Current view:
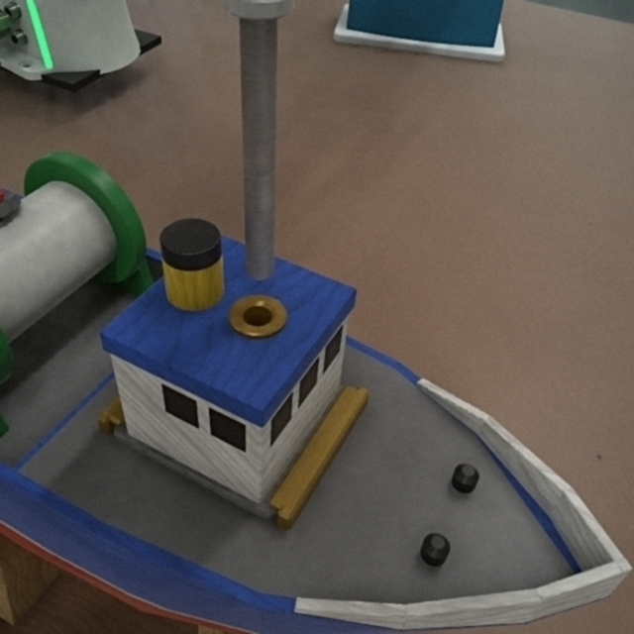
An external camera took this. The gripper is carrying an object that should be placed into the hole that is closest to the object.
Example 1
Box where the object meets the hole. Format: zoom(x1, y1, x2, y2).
zoom(190, 210, 340, 360)
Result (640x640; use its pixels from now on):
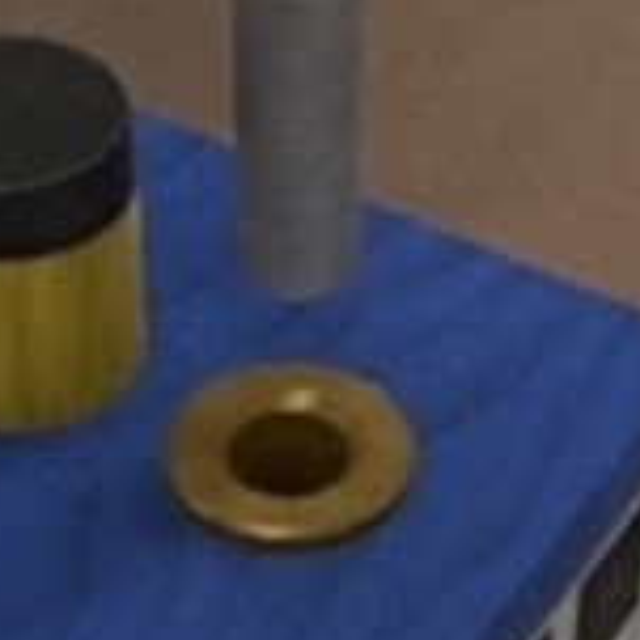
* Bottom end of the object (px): (300, 279)
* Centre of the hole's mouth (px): (289, 442)
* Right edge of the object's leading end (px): (356, 279)
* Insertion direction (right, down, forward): [-0.07, 0.72, 0.69]
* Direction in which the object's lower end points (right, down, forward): [-0.05, 0.72, 0.69]
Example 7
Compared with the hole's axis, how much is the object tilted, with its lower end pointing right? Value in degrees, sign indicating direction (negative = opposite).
1
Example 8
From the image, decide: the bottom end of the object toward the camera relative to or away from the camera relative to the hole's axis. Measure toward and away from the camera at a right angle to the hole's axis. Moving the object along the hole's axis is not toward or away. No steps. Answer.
Away
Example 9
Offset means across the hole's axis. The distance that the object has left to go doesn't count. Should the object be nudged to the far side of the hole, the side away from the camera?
No
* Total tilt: 1°
